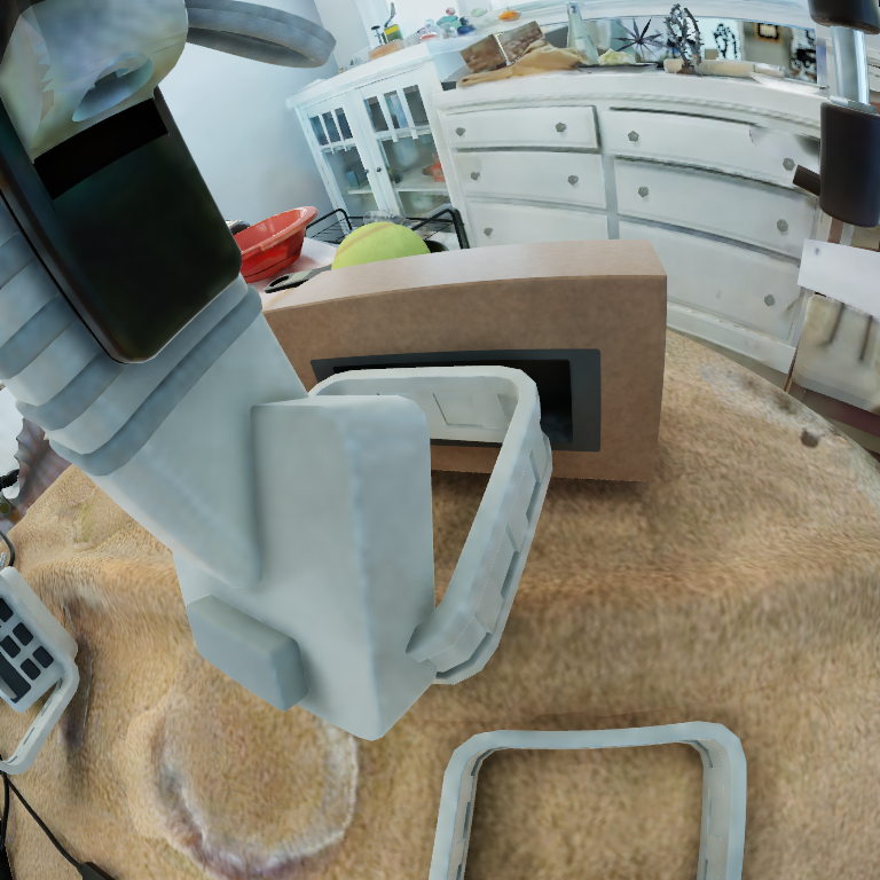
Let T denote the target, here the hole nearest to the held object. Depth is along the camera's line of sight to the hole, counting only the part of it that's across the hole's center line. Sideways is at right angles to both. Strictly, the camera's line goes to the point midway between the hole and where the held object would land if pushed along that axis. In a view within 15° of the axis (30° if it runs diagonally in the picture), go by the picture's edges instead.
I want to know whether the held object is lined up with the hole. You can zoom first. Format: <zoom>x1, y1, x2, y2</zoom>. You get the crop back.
<zoom>180, 130, 690, 640</zoom>
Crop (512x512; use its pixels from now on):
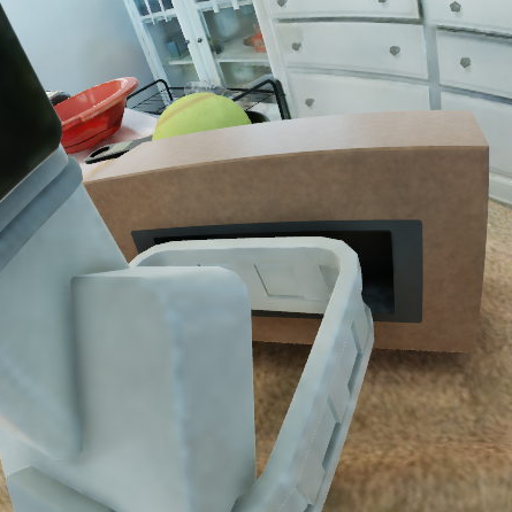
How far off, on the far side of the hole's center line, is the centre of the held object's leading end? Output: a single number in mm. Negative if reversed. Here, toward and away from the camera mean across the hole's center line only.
-2.1
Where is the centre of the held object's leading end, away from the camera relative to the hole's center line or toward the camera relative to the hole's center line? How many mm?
Toward, 2.1 mm
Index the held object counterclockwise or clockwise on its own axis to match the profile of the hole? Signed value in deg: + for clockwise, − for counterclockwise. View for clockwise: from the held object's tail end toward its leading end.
3.8
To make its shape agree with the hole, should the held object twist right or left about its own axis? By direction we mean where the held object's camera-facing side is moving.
Right
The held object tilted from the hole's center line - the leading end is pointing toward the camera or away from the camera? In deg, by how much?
Toward, 12.0°
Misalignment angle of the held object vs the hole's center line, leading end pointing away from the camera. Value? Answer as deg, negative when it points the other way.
-12.0
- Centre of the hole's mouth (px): [268, 273]
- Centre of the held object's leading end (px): [254, 271]
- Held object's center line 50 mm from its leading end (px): [180, 411]
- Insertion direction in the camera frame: [0.32, -0.61, 0.73]
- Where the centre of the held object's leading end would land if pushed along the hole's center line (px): [260, 262]
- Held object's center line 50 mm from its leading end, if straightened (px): [182, 391]
